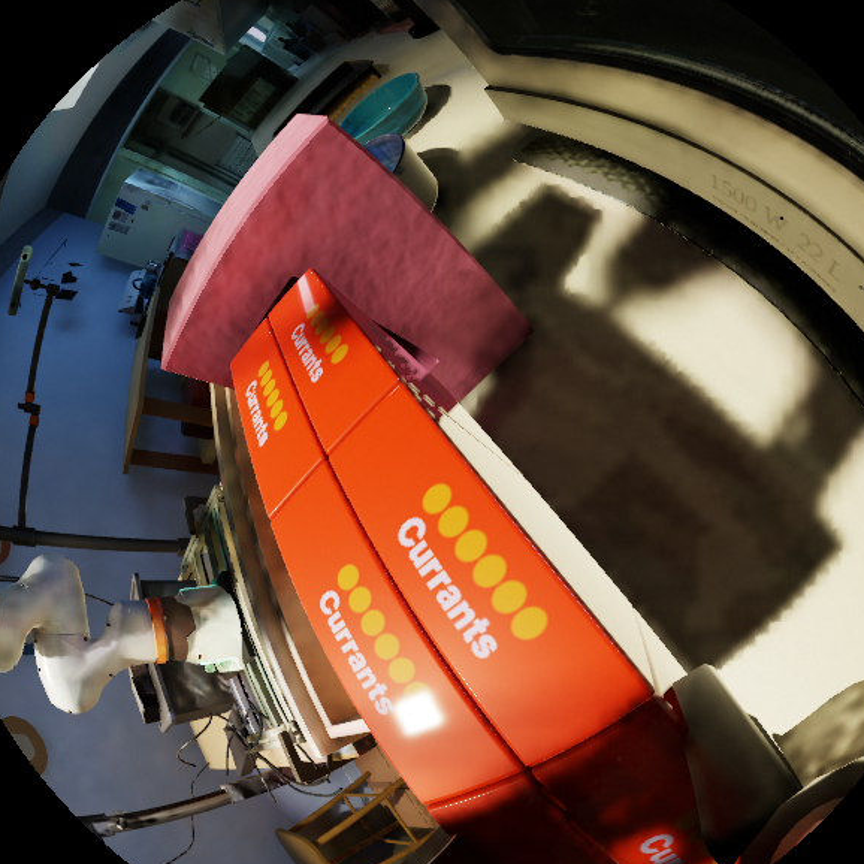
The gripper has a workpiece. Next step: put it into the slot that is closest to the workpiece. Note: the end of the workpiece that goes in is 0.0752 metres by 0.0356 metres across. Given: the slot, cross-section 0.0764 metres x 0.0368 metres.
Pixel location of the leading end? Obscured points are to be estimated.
(351, 373)
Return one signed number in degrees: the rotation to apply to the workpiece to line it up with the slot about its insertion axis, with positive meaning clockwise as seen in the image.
-9
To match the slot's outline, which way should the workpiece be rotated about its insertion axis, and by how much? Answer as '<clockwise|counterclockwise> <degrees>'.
counterclockwise 9
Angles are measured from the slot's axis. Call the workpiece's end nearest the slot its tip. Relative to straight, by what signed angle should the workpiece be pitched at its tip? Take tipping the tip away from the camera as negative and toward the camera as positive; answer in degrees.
+4°
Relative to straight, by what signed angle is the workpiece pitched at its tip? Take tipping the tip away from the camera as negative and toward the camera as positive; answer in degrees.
-4°
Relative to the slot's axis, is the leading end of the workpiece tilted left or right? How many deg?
4° left
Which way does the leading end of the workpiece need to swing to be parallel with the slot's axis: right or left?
Right
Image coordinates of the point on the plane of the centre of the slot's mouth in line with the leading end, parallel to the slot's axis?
(341, 353)
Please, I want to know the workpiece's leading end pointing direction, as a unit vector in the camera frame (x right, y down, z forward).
[-0.54, -0.68, 0.49]
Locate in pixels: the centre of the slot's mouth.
(347, 362)
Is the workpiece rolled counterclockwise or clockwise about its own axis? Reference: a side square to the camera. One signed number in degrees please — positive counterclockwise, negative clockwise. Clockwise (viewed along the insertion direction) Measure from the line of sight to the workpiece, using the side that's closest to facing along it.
17
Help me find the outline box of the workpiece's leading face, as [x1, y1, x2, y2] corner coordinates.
[228, 265, 441, 442]
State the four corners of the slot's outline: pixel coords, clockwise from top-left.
(292, 275), (439, 360), (384, 418), (231, 369)
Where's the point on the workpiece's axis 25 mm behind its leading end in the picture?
(383, 420)
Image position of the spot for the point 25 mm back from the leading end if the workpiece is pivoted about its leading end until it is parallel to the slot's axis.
(380, 426)
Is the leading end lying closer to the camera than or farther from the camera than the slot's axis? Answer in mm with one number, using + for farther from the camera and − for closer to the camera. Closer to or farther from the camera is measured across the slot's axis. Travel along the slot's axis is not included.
-5.2
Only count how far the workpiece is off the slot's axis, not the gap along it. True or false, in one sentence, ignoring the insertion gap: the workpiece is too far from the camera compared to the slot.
False, it is not too far from the camera.
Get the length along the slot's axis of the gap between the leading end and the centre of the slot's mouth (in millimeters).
11.3
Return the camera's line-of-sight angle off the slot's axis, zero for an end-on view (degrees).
43
